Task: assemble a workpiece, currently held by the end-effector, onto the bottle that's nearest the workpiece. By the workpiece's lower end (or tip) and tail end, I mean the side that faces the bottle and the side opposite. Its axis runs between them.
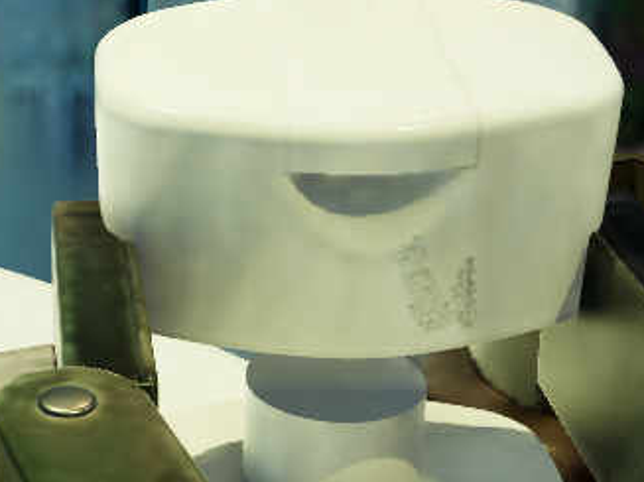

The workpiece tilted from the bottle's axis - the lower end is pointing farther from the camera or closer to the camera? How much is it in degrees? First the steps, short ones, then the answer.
Lower end at [339, 266]
20 mm back along its center line: [351, 82]
If it were straight, that would be at [348, 70]
The difference has a component of 10.0 px closer to the camera
At about 3.42 px/mm, that's 10.0 / 3.42 = 2.9 mm
Its tail end leans asin(2.9 / 20) = 8° that way, so its lower end points farther from the camera
So: Farther, 8°
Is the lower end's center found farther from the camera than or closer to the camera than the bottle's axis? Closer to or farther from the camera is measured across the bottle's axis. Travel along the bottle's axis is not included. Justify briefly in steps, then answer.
Lower end at [339, 266], bottle at [335, 376]
Gap along the axis ≈ 13.3 mm
Pushed straight on, it lands at [334, 389]
Its miss has a component of 13.0 px closer to the camera
Scale that way ≈ 4.78 px/mm
Offset = 13.0 / 4.78 = 2.7 mm
So: Closer
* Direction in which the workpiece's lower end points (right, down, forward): [0.03, 0.88, 0.48]
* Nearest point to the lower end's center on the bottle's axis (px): [340, 255]
